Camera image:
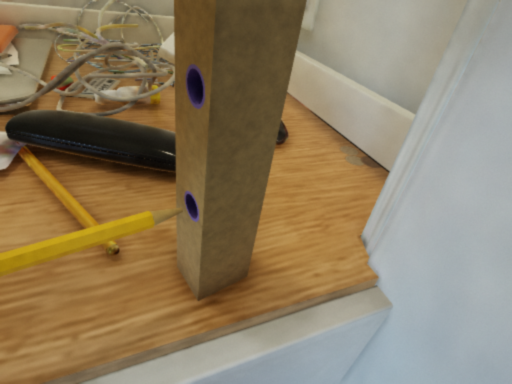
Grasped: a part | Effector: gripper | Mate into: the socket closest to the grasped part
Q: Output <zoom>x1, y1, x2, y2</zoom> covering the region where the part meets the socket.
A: <zoom>120, 140, 230, 250</zoom>
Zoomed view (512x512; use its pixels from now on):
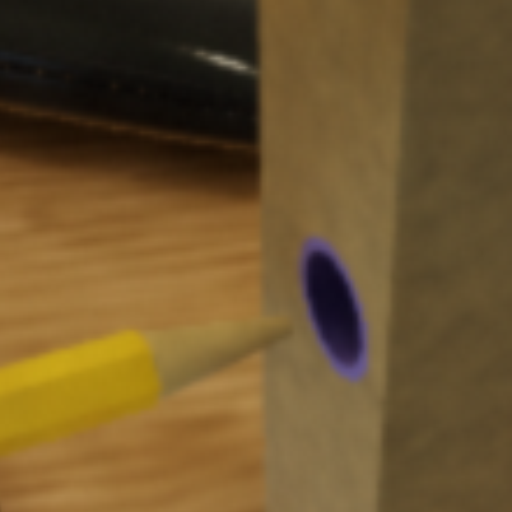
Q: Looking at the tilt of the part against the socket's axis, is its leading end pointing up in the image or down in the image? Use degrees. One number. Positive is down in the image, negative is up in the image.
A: +1
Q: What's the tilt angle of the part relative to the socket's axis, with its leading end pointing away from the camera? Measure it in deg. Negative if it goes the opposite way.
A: +1
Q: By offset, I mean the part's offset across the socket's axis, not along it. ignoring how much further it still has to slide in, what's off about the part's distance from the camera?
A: it's too far
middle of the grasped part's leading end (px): (289, 324)
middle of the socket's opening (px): (332, 309)
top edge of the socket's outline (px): (314, 250)
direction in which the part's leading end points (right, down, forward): [0.79, -0.25, 0.56]
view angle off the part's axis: 70°
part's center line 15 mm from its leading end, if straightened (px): (141, 371)
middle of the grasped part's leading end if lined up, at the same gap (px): (296, 320)
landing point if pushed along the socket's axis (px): (325, 313)
